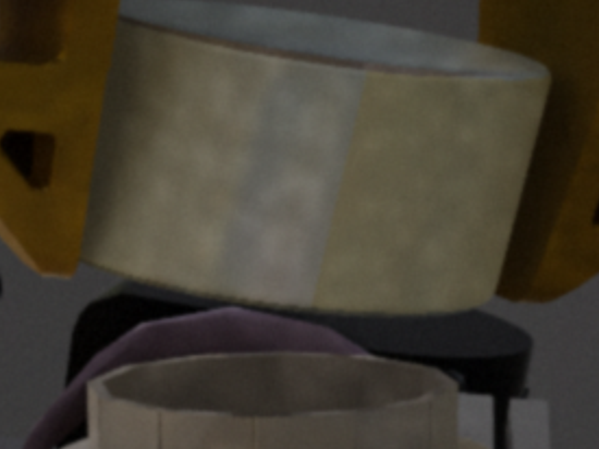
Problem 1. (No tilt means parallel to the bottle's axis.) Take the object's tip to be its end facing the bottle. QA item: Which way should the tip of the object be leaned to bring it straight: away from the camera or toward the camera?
The tip should be leaned 2° toward the camera.

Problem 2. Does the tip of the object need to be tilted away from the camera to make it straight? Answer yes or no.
no

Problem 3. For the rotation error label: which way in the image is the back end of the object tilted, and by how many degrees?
Right, 10°

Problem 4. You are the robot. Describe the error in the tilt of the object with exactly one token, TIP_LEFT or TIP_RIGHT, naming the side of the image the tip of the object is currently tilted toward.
TIP_LEFT

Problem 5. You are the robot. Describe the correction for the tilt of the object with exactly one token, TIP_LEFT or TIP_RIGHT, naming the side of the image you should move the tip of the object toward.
TIP_RIGHT
